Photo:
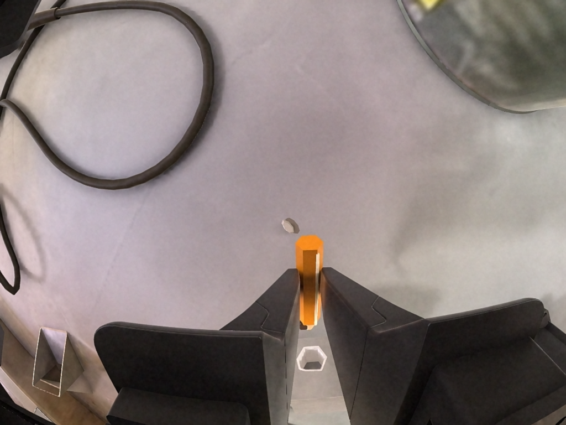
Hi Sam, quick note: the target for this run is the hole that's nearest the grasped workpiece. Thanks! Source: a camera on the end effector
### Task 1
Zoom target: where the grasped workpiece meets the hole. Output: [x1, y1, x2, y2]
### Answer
[210, 240, 360, 390]
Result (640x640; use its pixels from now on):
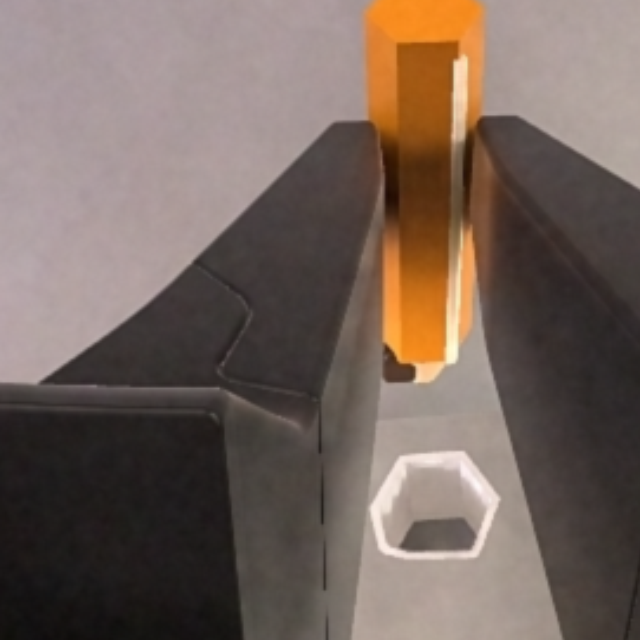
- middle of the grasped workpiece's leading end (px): [422, 385]
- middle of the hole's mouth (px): [433, 507]
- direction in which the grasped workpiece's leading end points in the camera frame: [0.05, 0.86, 0.51]
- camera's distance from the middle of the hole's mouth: 14.9 cm
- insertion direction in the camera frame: [0.12, 0.78, 0.62]
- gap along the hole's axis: 15.5 mm
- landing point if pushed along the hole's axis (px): [428, 443]

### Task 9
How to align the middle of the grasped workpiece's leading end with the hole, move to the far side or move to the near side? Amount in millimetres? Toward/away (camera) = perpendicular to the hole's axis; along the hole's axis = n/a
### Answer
8.7 mm to the near side

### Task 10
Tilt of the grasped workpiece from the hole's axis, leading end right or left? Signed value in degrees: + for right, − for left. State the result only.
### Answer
-4

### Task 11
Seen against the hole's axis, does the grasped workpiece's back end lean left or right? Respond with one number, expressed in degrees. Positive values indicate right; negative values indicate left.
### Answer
4

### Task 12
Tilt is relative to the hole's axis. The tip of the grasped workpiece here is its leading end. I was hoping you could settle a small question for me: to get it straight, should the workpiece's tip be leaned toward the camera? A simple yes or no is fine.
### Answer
No
